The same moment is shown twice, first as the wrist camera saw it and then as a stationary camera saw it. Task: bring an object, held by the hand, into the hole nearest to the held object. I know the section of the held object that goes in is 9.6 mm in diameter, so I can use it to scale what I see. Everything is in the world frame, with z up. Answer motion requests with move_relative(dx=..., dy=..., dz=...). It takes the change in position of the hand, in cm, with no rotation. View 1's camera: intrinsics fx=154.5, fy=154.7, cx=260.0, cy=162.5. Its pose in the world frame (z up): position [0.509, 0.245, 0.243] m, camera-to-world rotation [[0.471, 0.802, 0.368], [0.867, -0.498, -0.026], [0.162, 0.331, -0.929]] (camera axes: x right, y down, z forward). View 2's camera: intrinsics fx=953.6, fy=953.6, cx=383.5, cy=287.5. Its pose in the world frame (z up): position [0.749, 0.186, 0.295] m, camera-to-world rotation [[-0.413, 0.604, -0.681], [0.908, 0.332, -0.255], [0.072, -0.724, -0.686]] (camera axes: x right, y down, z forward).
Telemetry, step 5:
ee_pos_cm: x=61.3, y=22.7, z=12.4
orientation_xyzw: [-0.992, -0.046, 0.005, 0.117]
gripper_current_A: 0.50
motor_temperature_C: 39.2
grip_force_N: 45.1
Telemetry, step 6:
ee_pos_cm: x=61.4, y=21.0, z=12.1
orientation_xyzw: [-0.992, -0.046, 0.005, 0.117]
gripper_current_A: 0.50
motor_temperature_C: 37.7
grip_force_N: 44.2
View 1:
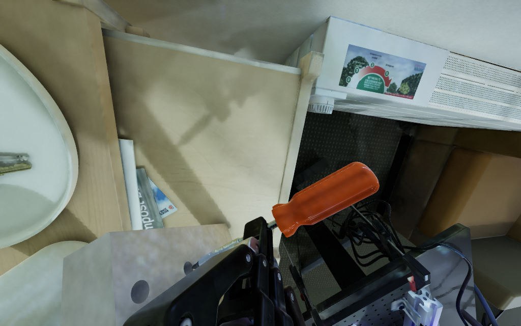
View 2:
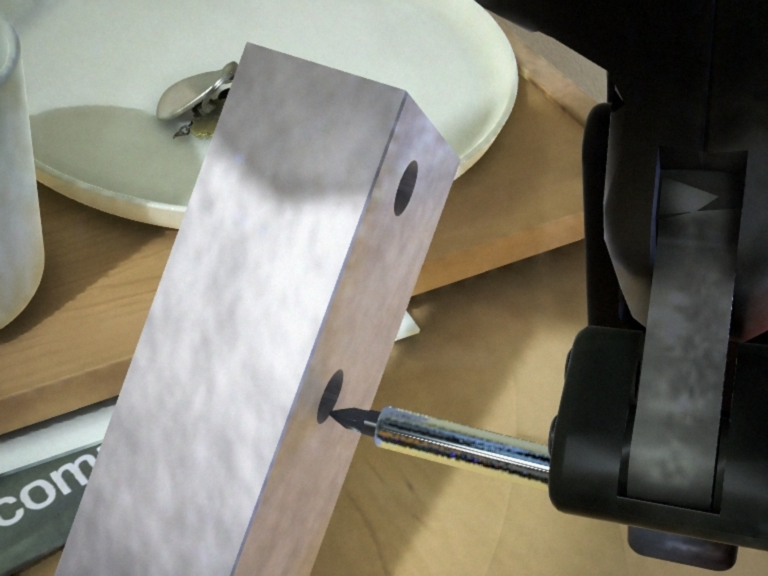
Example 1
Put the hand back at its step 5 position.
move_relative(dx=-0.1, dy=1.7, dz=0.3)
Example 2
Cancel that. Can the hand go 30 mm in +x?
move_relative(dx=3.0, dy=0.0, dz=0.0)
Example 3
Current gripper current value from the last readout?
0.50 A
